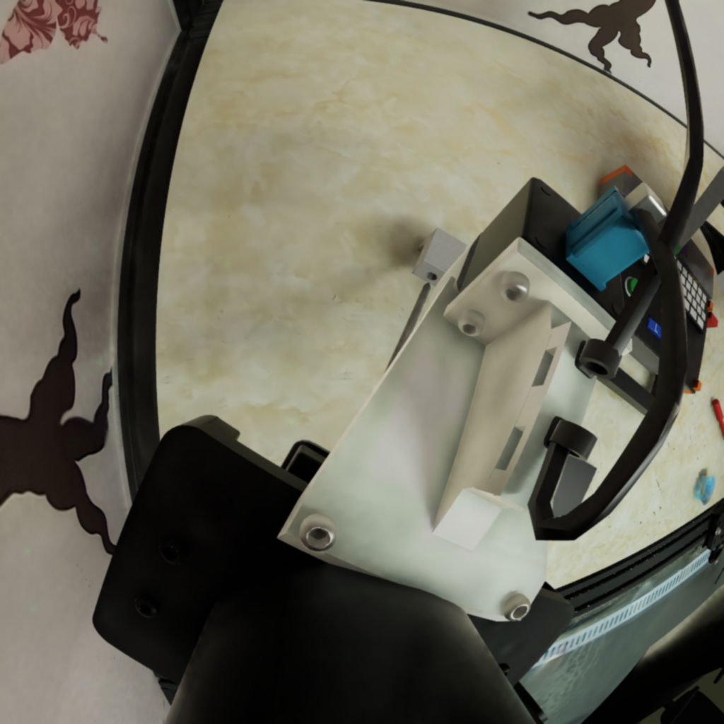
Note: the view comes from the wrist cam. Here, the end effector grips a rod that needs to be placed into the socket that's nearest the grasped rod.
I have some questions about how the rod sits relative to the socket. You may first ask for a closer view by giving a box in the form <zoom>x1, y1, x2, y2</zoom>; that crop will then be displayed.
<zoom>360, 230, 460, 330</zoom>
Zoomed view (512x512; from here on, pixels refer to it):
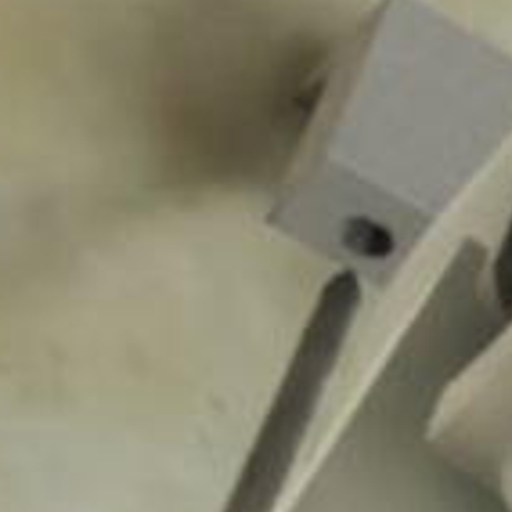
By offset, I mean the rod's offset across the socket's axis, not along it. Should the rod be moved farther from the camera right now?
No
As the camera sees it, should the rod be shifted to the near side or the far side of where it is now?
the near side
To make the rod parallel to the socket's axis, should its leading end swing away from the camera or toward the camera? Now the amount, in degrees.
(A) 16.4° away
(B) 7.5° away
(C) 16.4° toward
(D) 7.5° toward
C
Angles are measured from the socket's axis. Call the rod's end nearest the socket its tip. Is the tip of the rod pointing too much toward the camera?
No
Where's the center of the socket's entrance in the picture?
[364, 237]
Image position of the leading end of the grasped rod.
[350, 274]
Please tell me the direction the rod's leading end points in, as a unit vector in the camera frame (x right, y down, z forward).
[0.38, -0.73, 0.56]
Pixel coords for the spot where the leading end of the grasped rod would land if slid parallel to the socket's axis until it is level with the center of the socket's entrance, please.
[361, 246]
